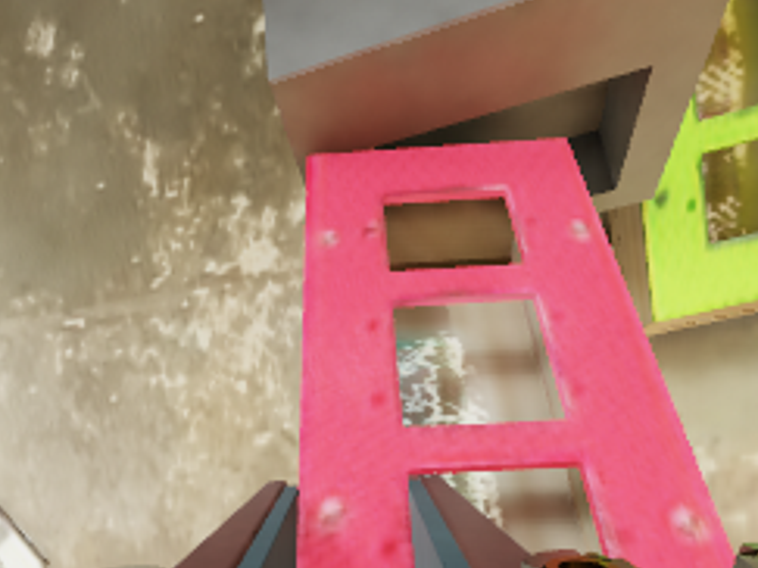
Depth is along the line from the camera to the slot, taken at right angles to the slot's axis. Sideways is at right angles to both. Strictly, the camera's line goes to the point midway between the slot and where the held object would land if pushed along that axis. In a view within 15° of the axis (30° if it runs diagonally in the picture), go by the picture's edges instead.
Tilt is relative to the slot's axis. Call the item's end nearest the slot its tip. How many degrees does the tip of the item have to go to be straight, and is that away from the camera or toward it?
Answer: 12.5°, toward the camera
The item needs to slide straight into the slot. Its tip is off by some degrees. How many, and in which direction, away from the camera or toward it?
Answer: 12.5 degrees, away from the camera.
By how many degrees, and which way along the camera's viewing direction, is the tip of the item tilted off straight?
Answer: 12.5° away from the camera
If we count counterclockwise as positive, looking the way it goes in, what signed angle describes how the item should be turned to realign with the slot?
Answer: 10.7°
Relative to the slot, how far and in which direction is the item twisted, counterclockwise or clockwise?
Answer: It's twisted 10.7° clockwise.
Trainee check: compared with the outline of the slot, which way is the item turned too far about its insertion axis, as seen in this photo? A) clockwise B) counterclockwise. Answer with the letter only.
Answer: A
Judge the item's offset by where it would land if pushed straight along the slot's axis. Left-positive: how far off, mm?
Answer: 24.9 mm
